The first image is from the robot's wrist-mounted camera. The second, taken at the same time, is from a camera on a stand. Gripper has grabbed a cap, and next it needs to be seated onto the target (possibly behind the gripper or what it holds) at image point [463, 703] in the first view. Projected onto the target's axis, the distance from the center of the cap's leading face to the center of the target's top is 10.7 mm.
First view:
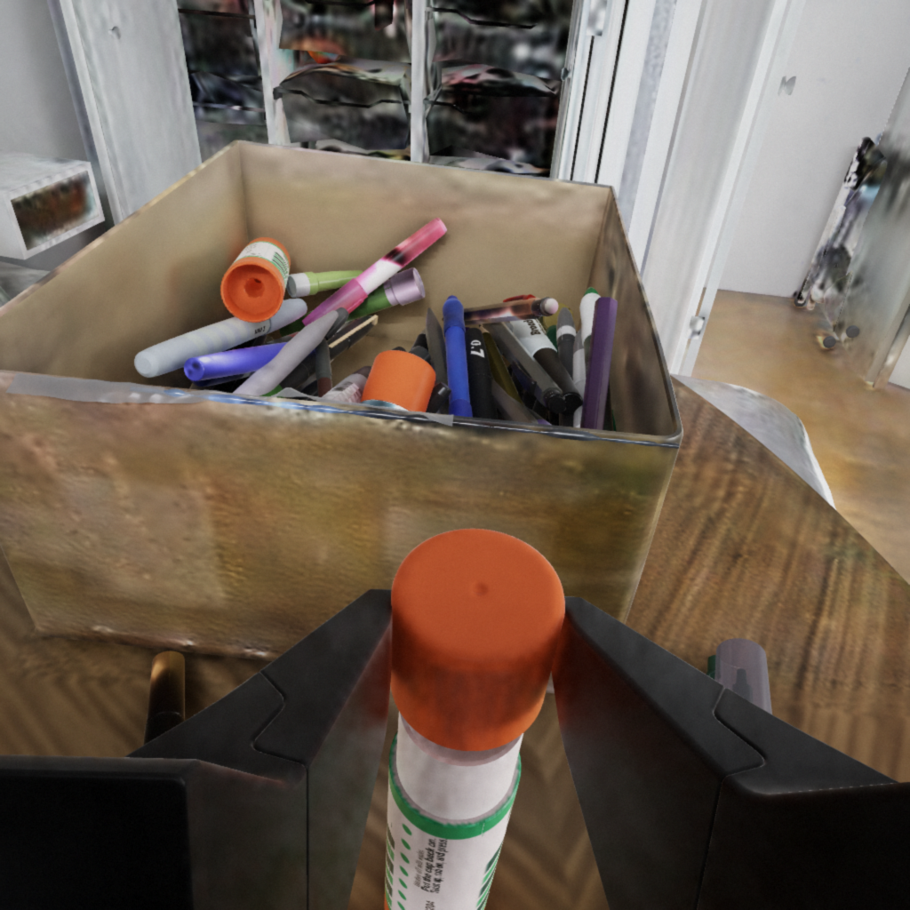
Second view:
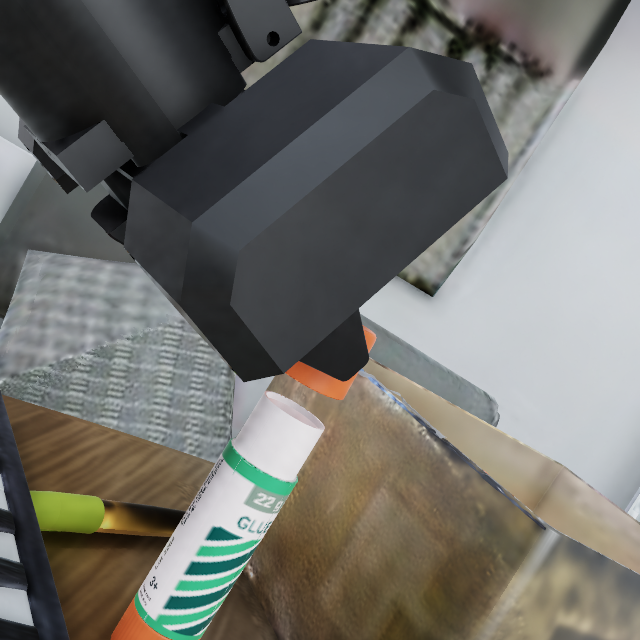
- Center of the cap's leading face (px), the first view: (467, 676)
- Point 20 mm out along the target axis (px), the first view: (474, 634)
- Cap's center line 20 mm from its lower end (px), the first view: (477, 601)
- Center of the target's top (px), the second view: (294, 409)
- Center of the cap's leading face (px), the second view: (308, 379)
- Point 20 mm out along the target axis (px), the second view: (326, 357)
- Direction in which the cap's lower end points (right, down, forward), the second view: [-0.48, 0.87, 0.08]
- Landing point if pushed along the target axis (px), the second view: (290, 407)
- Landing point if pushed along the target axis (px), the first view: (462, 712)
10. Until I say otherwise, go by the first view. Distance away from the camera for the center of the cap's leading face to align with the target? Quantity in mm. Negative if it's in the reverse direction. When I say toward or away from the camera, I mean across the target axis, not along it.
2
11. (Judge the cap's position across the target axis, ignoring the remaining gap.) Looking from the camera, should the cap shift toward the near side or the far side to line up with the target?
Far side
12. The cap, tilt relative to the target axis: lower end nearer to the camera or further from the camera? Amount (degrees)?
Further, 2°
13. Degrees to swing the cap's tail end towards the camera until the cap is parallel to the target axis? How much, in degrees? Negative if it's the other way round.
-2
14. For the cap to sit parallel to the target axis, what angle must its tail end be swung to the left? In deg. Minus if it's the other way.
-1
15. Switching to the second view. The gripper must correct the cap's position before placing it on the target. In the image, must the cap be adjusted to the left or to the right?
To the right
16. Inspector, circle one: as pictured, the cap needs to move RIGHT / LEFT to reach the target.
Right
